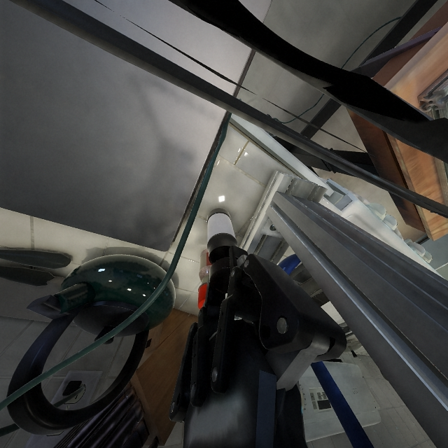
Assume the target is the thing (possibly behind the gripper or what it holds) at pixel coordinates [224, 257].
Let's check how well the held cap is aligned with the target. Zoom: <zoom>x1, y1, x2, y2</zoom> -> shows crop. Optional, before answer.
<zoom>150, 220, 250, 320</zoom>
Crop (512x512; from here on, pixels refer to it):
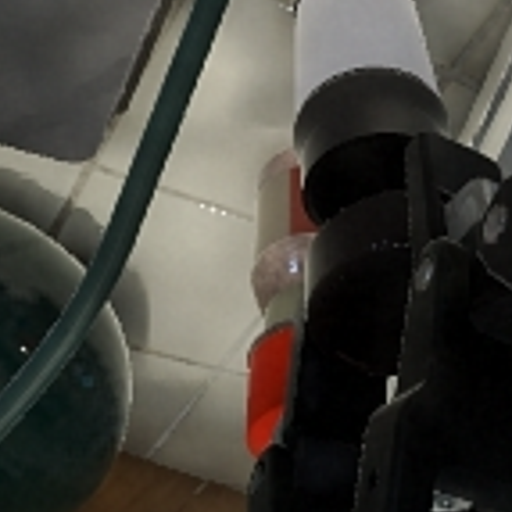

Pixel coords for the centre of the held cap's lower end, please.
(405, 261)

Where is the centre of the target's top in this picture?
(380, 192)

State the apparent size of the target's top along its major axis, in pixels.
156 px

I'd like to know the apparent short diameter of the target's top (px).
112 px

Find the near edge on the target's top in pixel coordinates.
(370, 133)

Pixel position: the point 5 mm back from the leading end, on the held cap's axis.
(408, 279)

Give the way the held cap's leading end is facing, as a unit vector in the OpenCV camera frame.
[-0.10, -0.51, 0.85]

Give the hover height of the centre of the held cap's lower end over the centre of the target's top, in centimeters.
2.4 cm

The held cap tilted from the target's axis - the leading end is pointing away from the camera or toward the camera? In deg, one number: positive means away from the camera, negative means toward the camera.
1
